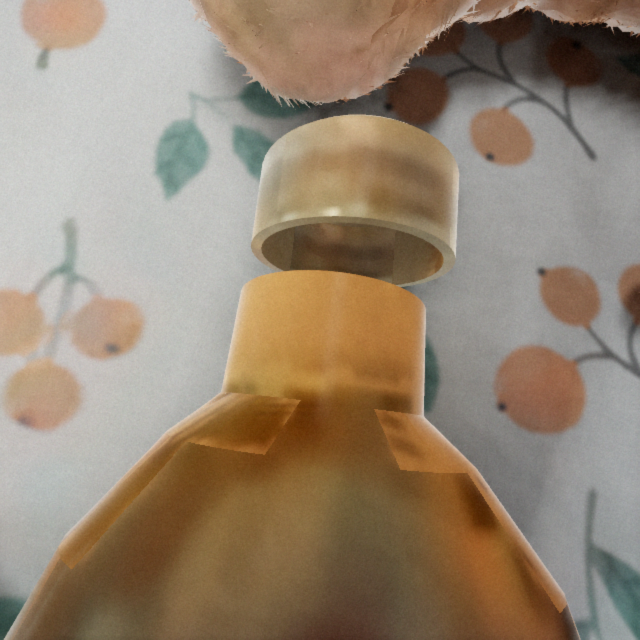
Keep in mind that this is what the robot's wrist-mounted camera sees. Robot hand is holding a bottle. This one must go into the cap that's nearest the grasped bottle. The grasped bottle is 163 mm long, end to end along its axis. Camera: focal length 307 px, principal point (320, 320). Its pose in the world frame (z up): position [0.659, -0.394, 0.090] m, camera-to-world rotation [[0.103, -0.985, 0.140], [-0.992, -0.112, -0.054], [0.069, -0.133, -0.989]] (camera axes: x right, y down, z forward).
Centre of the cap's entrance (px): (349, 263)
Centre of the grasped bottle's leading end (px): (331, 309)
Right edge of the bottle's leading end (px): (421, 318)
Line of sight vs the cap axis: 71°
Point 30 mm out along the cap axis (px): (335, 413)
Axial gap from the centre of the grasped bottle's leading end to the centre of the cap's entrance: 10.3 mm
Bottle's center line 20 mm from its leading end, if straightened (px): (321, 414)
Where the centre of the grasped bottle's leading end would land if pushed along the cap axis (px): (336, 259)

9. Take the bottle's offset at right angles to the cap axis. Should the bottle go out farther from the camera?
Yes

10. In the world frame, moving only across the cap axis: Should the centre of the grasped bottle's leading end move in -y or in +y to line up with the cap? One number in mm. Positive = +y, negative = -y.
-2.8

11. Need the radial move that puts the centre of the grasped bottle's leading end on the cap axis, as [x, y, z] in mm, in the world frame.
[0.0, -2.8, -1.3]

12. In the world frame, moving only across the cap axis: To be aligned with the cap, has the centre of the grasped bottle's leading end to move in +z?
No

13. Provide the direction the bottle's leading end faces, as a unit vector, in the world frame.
[0.99, -0.02, -0.14]

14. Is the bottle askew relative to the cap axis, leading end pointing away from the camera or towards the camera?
Away

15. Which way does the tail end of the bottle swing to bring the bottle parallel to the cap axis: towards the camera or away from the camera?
Away

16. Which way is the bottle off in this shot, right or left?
It's off to the left.

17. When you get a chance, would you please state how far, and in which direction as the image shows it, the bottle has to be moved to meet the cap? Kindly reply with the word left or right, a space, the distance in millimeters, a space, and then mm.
right 2.7 mm
